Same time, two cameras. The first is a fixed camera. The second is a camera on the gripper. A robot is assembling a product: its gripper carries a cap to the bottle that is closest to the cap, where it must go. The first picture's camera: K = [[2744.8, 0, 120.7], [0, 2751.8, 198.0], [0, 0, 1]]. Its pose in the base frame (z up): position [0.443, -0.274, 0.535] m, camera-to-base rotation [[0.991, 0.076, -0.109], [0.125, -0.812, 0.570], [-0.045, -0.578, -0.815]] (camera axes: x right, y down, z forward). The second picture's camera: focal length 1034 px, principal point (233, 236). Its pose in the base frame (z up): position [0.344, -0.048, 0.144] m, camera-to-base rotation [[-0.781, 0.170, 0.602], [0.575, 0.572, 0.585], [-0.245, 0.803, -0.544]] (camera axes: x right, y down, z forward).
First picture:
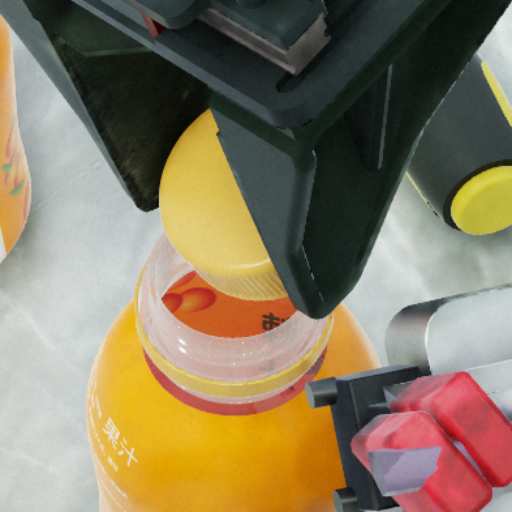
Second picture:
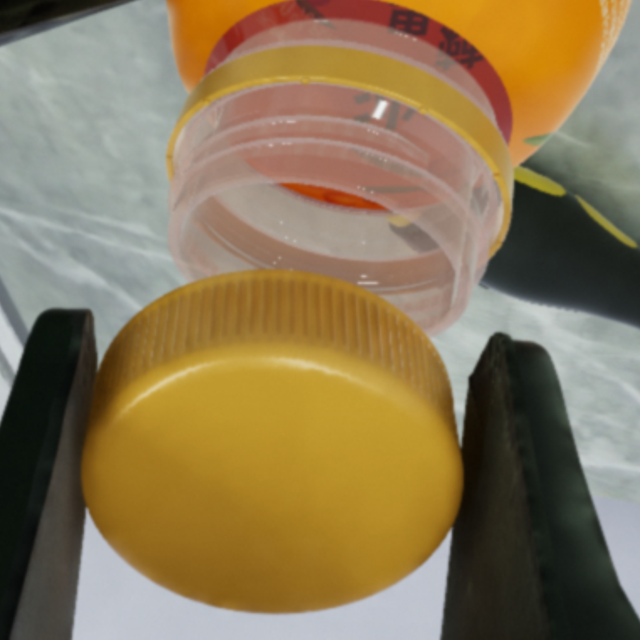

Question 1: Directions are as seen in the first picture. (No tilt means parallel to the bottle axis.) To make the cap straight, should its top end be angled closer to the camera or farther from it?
It should be angled farther from the camera.
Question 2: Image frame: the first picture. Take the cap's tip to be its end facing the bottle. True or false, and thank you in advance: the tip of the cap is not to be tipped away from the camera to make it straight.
True
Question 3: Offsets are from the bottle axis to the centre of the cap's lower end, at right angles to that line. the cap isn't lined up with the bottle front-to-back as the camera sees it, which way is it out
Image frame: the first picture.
back, away from the camera
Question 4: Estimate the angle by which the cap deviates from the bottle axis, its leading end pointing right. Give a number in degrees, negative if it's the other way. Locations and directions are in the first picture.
23
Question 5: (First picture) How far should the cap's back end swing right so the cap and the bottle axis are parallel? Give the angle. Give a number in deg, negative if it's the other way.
23
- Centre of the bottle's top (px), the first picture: (233, 270)
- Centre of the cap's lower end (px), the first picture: (275, 204)
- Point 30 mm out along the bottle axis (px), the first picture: (231, 182)
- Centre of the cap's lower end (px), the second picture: (271, 413)
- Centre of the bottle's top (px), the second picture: (314, 272)
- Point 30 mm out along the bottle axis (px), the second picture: (251, 531)
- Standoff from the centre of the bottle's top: 12.8 mm
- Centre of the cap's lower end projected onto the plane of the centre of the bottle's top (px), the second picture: (295, 317)
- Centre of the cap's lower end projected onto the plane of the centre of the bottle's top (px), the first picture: (275, 241)
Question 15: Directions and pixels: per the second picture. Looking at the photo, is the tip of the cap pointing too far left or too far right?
It's pointing too far left.
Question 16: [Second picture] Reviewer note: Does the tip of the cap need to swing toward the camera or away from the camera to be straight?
The tip needs to swing 23° toward the camera.
